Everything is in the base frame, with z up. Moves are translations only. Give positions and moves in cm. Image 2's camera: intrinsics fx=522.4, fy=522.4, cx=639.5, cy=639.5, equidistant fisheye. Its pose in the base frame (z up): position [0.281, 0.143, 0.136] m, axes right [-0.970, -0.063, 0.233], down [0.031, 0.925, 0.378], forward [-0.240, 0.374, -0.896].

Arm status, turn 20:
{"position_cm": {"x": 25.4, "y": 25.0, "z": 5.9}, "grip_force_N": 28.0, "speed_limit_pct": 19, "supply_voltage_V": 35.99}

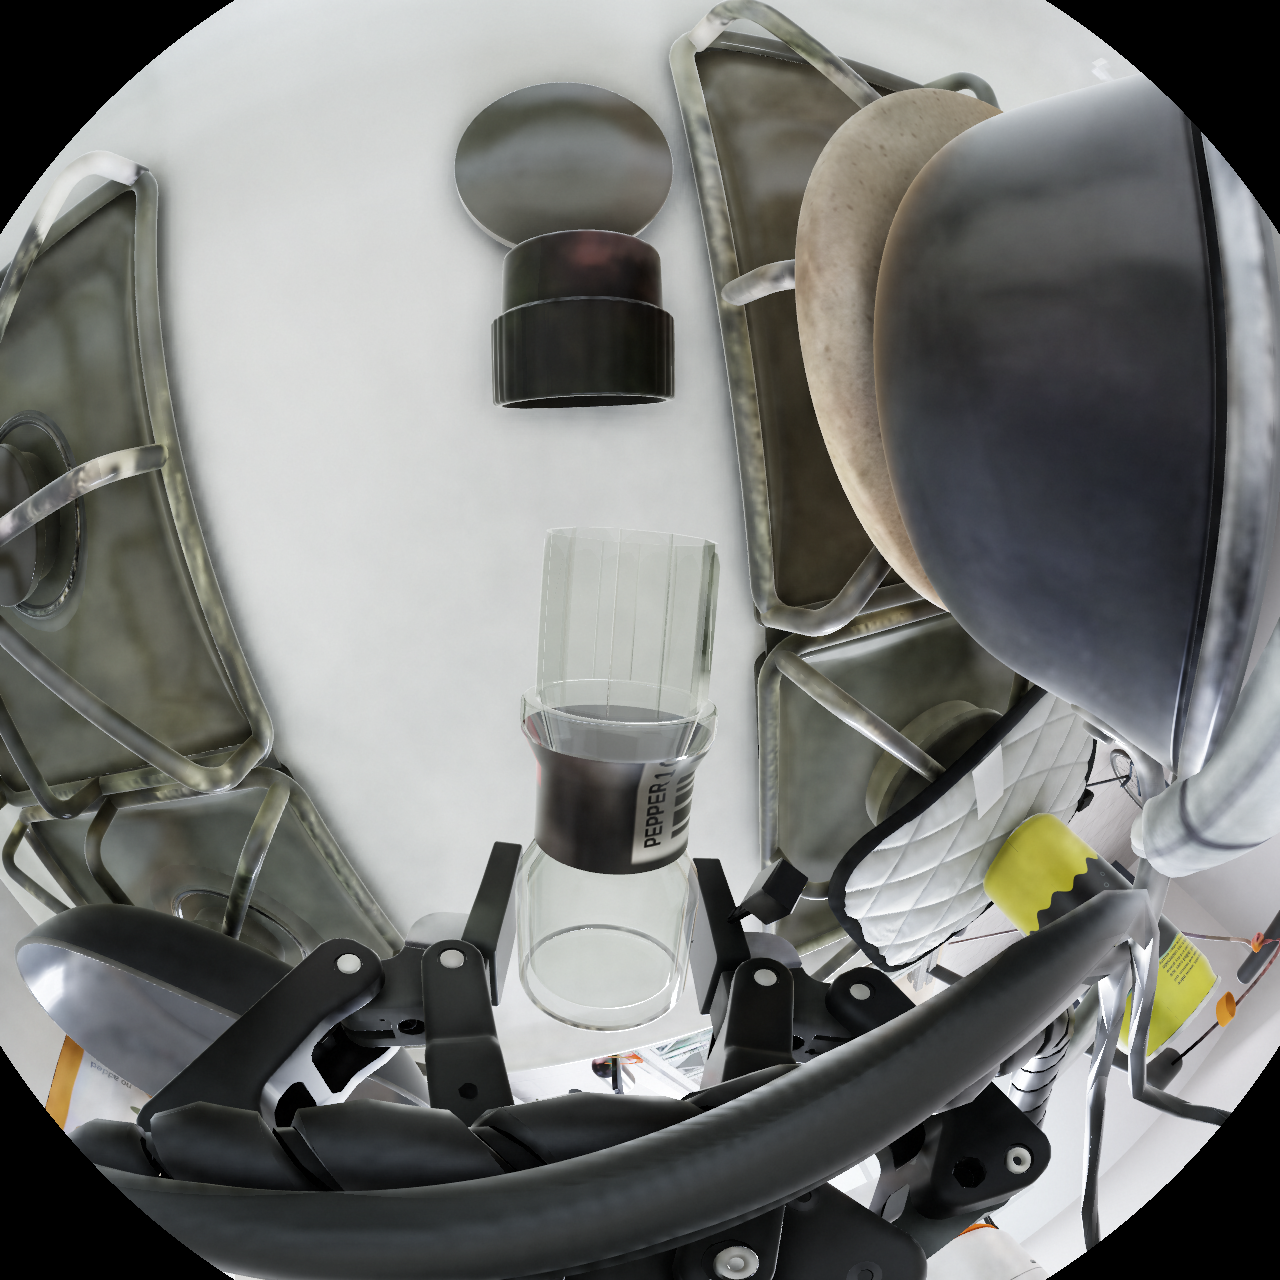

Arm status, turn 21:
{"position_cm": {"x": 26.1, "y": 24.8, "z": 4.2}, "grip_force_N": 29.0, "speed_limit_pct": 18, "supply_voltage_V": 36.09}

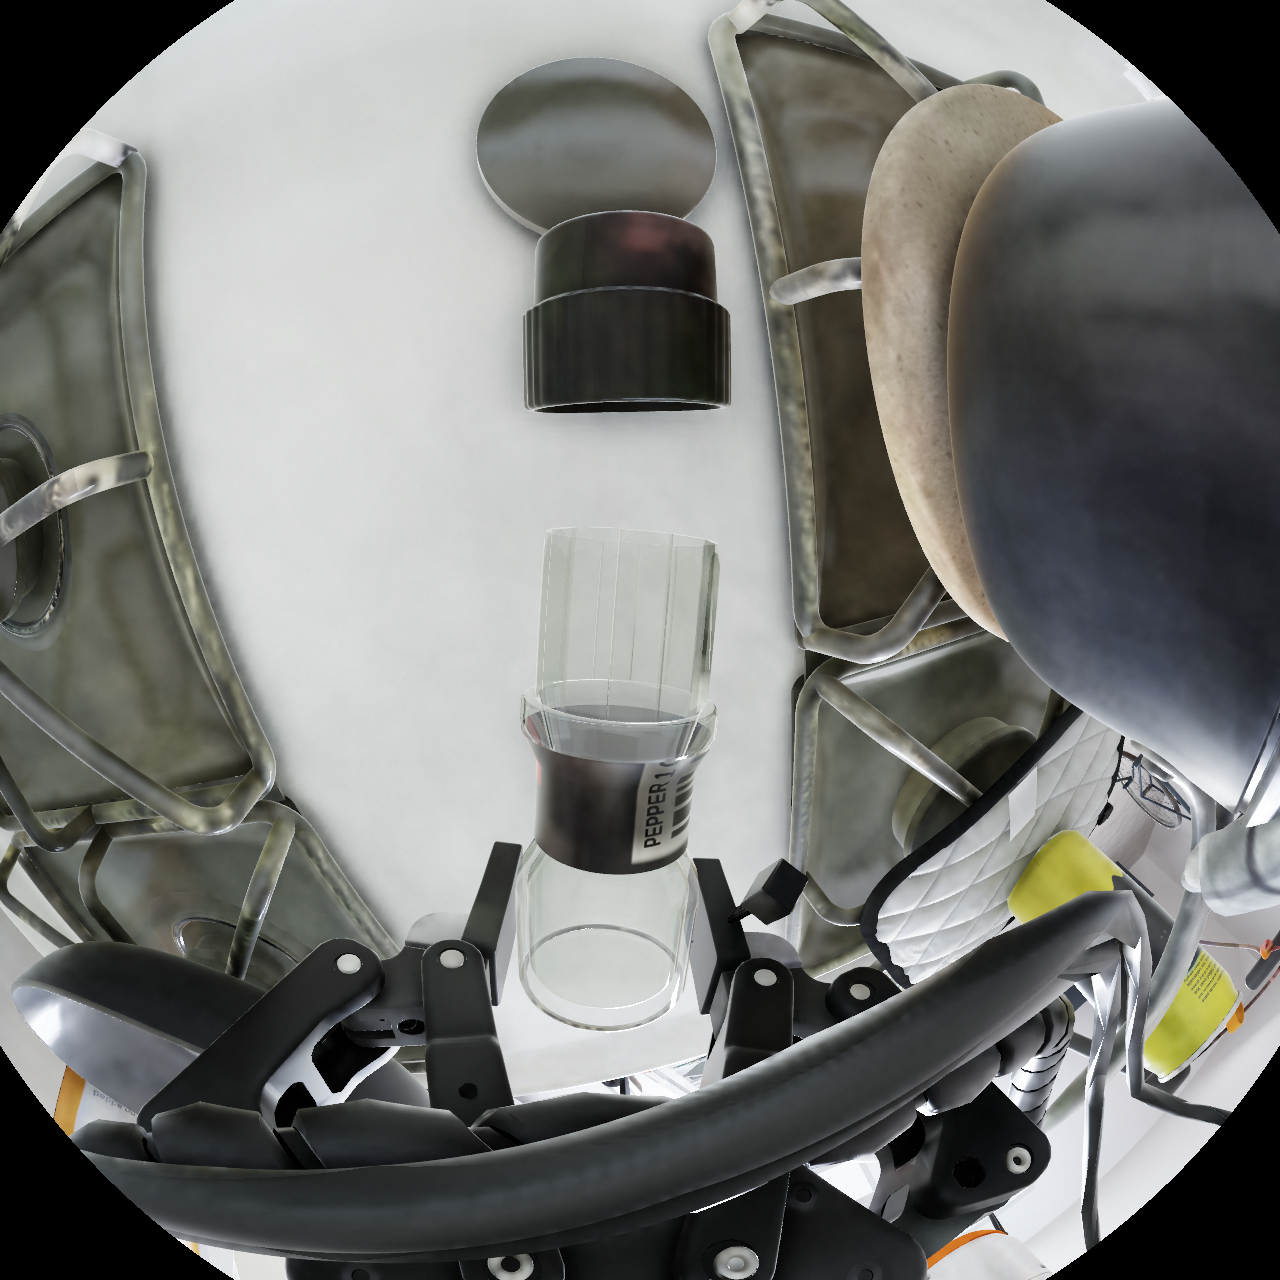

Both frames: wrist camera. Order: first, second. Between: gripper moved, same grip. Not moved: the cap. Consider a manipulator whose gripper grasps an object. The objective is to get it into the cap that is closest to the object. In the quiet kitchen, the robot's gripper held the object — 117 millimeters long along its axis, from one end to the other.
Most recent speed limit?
18%

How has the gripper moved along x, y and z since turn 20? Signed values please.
{"x": 0.7, "y": -0.2, "z": -1.7}
